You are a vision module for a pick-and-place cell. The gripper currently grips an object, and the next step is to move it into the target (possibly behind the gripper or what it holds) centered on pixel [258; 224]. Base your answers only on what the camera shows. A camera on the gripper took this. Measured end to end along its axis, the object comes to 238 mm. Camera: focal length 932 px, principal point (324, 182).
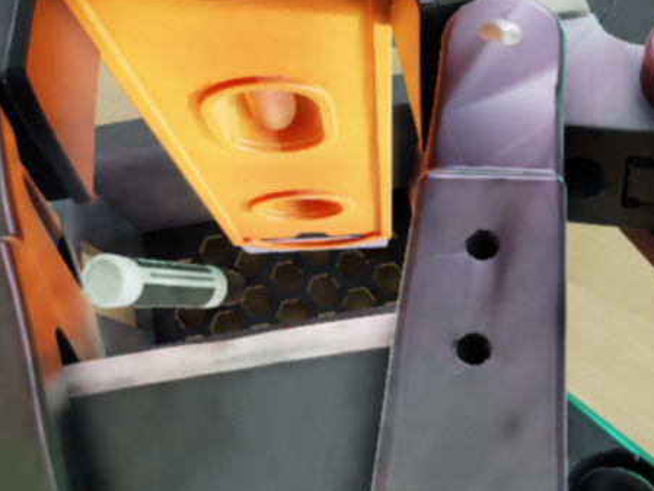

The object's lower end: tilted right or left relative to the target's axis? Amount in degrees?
Right, 1°

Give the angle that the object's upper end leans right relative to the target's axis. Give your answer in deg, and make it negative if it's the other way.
-1

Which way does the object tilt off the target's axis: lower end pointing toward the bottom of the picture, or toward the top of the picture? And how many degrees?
Down, 1°

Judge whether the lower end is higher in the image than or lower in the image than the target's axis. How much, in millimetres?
Lower, 7 mm
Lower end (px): (315, 235)
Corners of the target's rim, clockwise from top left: (57, 161), (429, 98), (469, 291), (77, 359)
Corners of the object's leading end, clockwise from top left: (245, 225), (385, 218), (386, 246), (245, 253)
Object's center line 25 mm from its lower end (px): (310, 217)
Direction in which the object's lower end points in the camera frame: [0.04, 0.26, 0.97]
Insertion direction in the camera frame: [0.03, 0.23, 0.97]

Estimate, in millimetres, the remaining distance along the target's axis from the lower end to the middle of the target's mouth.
Unclear when looking along the axis: probably 12 to 43 mm. A side view would settle it.
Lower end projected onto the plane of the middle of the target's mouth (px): (317, 247)
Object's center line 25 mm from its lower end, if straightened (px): (312, 219)
